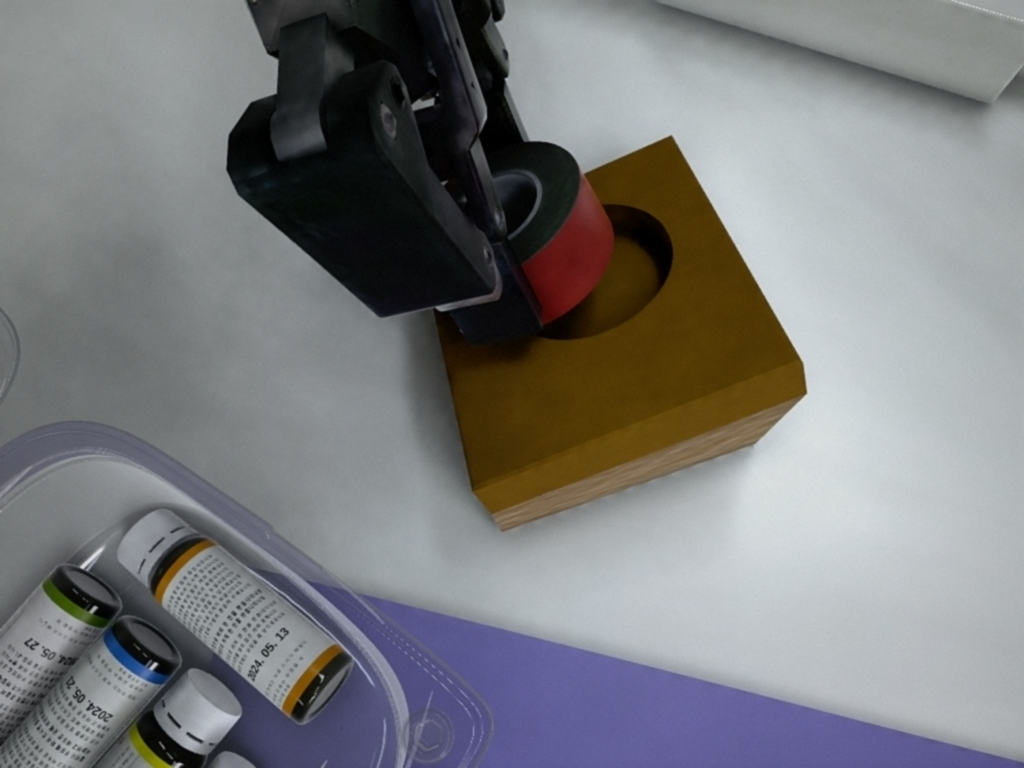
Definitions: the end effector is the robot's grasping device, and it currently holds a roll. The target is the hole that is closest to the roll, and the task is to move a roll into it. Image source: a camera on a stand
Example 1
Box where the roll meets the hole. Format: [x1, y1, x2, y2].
[330, 30, 720, 420]
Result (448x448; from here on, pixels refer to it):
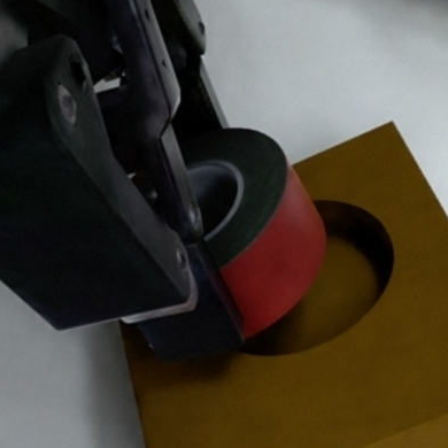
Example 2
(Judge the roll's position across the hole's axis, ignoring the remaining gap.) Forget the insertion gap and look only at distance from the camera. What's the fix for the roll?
Move it toward the camera.
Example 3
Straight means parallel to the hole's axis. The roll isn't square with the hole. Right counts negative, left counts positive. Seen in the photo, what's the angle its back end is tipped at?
6°
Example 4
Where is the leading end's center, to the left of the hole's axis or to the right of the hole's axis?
left
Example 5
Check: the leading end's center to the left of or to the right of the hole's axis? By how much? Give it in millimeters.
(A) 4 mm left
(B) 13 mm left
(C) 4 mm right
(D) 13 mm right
B
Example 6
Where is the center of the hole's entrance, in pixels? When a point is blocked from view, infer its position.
(291, 274)
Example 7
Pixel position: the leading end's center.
(233, 268)
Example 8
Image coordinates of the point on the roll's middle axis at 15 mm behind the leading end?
(208, 231)
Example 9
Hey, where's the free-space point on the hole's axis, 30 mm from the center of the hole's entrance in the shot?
(257, 192)
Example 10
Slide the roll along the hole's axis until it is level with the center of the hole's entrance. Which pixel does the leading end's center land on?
(240, 282)
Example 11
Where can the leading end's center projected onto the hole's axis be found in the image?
(285, 259)
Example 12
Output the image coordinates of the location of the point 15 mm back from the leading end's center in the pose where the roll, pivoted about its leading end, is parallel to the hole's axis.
(214, 229)
